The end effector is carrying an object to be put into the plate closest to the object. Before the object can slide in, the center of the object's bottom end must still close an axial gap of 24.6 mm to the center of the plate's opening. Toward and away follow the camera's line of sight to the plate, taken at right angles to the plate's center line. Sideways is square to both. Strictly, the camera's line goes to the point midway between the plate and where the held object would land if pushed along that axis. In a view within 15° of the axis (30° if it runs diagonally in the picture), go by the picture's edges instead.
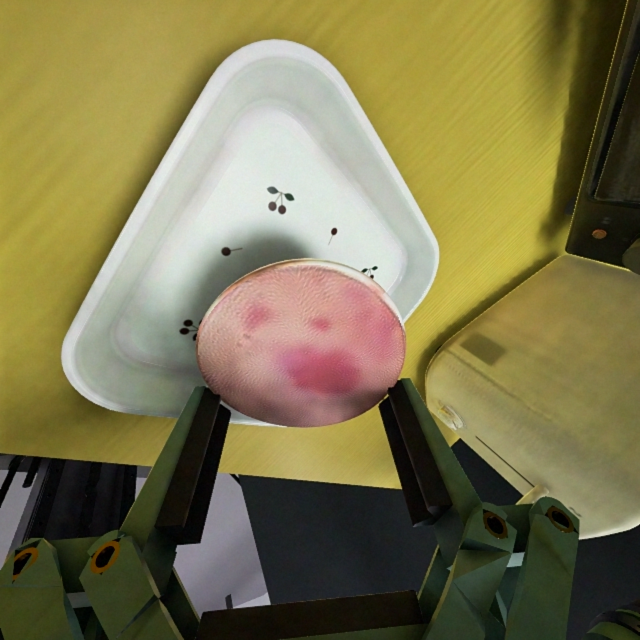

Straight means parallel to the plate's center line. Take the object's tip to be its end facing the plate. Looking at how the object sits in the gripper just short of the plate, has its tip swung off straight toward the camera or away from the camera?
Its tip has swung 15° away from the camera.

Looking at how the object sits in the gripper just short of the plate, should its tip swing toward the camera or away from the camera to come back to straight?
Its tip should swing 15° toward the camera.

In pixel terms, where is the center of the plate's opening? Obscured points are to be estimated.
(305, 313)

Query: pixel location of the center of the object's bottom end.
(306, 358)

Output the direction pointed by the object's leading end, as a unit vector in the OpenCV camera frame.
[-0.07, -0.53, 0.85]

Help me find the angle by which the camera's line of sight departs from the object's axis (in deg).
41°

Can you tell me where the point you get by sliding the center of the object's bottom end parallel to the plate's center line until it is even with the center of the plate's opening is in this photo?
(284, 328)
